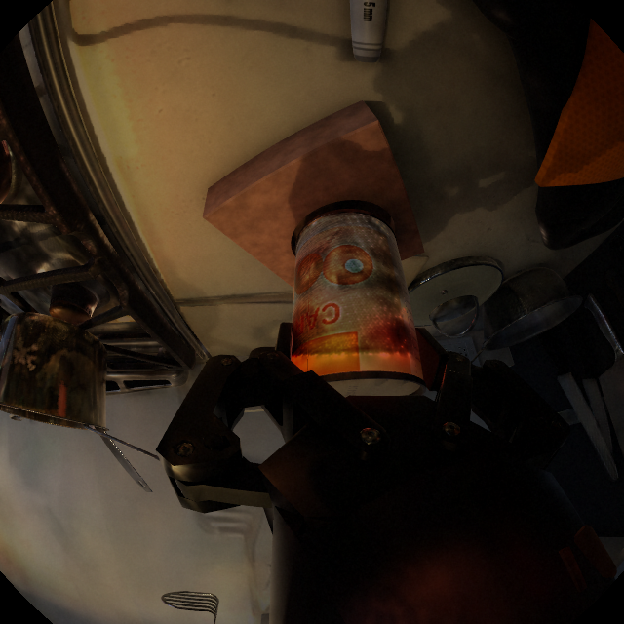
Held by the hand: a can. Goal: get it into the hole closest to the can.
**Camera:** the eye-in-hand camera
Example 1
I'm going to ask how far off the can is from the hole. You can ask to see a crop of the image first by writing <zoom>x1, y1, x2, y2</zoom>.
<zoom>200, 110, 510, 420</zoom>
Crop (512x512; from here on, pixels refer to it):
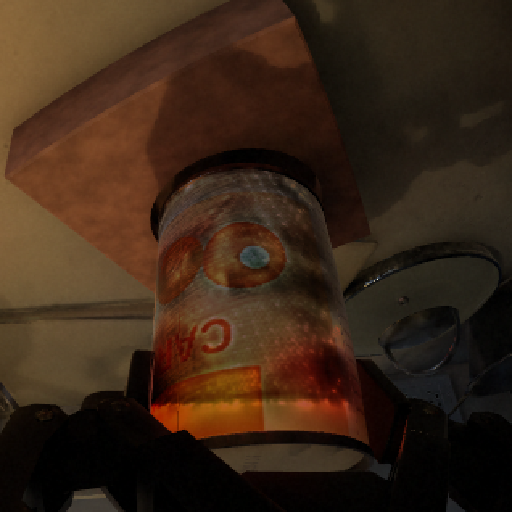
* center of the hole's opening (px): (238, 215)
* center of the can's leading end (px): (242, 228)
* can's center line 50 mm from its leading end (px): (250, 323)
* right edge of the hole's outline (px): (322, 195)
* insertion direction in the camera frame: [-0.13, -0.88, 0.45]
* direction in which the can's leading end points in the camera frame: [0.01, -0.85, 0.52]
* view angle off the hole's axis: 50°
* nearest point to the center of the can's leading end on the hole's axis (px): (241, 228)
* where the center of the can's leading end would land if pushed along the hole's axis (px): (238, 215)

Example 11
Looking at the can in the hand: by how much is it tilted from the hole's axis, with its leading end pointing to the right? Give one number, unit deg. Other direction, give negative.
7

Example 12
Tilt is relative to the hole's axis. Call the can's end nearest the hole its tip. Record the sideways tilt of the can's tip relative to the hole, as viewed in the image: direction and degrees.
Right, 7°

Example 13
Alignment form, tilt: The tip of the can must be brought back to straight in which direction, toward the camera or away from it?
The tip must be brought back 6° toward the camera.

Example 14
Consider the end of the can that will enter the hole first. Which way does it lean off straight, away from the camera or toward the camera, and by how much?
Away from the camera, 6°
